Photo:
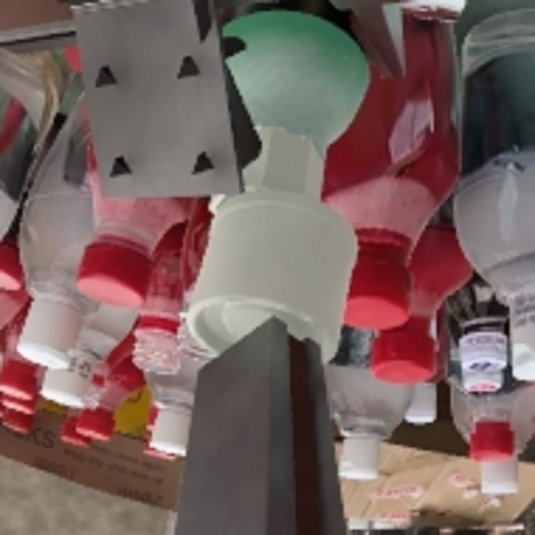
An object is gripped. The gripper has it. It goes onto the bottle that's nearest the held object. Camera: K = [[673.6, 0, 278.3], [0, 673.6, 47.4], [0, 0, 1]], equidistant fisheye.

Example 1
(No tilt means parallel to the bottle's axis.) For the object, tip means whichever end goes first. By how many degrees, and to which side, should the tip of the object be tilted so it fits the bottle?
4° to the left
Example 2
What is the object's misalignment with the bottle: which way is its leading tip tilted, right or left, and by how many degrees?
Right, 4 degrees
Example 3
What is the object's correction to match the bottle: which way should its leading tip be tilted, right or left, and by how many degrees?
Left, 4 degrees
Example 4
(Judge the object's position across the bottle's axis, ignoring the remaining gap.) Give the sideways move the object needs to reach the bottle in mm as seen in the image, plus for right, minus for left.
-5.7 mm
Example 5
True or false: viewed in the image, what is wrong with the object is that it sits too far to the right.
True
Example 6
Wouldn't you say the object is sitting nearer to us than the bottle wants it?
Yes
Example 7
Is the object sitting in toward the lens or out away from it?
in
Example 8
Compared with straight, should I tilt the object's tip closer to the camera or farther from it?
Closer to the camera.
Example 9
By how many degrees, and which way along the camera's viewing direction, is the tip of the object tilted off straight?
8° away from the camera
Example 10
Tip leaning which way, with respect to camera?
Away from the camera.
